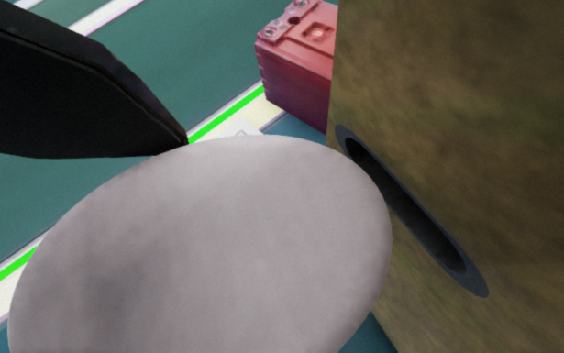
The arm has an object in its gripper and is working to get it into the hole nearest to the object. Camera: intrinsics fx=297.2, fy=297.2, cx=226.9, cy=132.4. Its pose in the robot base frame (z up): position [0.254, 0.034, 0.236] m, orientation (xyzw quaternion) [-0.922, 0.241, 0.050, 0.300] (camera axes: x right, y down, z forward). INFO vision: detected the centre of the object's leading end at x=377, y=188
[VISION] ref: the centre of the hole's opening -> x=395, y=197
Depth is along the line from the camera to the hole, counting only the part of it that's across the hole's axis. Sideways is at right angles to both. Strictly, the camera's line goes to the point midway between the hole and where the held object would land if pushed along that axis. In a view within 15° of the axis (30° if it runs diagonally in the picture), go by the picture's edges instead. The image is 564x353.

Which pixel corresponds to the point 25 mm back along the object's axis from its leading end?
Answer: x=262, y=229

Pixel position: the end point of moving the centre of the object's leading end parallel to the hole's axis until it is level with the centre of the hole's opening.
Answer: x=404, y=173

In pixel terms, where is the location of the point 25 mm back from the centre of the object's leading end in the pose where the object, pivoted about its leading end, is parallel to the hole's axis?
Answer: x=271, y=249

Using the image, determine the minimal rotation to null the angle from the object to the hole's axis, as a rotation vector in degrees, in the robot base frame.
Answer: [0, -5, 8]

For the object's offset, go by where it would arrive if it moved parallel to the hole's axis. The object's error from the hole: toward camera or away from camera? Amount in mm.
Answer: Toward camera, 11.1 mm.

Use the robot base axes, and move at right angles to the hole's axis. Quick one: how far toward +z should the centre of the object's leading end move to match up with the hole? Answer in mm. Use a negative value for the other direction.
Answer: -11.5

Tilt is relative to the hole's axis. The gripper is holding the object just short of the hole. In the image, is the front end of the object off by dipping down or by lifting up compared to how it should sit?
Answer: down

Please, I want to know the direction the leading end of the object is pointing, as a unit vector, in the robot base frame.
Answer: [0.99, -0.15, -0.08]
